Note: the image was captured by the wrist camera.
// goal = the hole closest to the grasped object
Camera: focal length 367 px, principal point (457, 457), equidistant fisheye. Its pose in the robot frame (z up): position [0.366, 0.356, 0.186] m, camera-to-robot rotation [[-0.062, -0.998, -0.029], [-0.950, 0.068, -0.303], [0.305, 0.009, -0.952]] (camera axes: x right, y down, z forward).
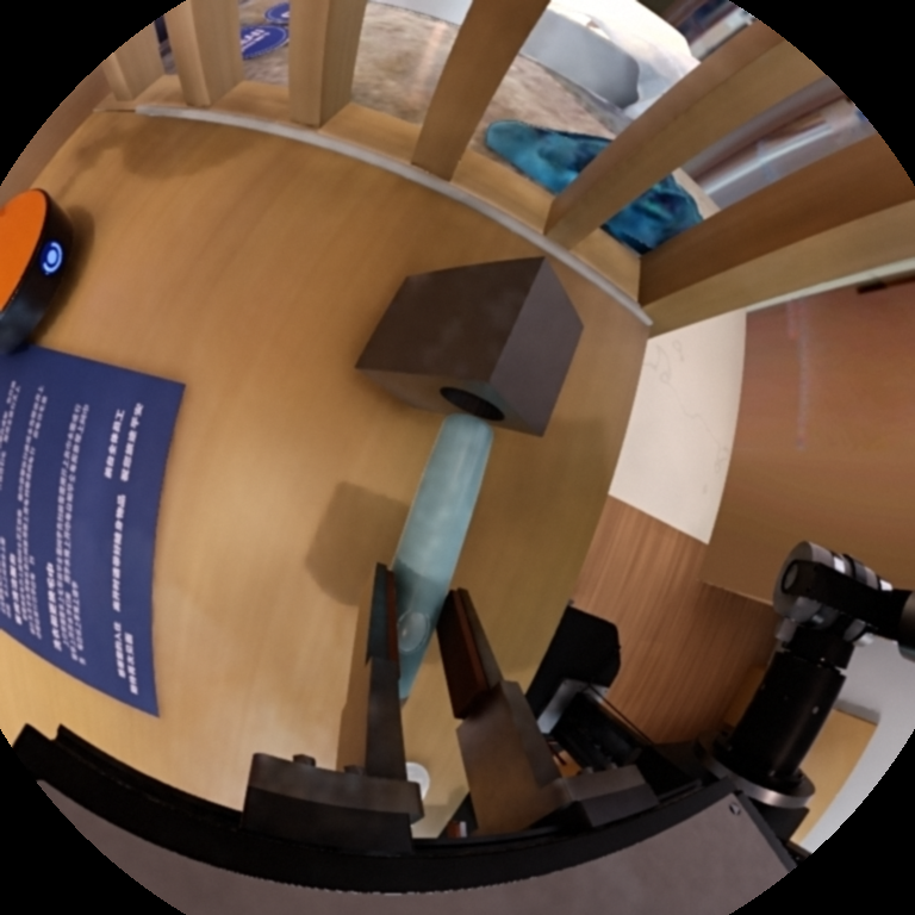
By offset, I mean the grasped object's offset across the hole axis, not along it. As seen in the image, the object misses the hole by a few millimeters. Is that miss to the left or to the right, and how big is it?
To the right, 2 mm
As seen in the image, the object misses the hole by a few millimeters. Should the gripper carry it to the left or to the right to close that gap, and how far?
To the left, 2 mm
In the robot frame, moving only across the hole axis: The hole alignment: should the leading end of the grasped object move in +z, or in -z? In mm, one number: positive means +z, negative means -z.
4
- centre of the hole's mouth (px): (471, 404)
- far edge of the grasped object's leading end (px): (467, 429)
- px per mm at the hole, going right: 2.7
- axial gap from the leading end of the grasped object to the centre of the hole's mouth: 5 mm
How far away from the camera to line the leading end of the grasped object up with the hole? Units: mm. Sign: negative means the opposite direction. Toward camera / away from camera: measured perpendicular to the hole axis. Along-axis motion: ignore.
-5
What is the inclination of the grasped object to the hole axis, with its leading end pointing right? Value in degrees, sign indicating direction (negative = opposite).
-6
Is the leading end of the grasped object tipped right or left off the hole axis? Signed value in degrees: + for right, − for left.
-6
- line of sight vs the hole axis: 75°
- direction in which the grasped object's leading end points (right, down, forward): [0.30, -0.92, 0.24]
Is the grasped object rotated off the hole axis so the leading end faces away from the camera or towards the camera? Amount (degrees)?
7° away
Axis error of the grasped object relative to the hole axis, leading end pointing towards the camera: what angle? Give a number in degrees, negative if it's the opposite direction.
-7
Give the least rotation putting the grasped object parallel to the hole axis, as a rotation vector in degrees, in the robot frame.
[-4, -7, -4]
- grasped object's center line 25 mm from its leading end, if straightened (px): (443, 482)
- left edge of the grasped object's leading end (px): (447, 414)
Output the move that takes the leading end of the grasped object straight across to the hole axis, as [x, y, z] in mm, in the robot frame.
[1.7, 3.1, 4.2]
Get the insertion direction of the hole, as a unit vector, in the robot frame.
[0.87, -0.48, 0.00]
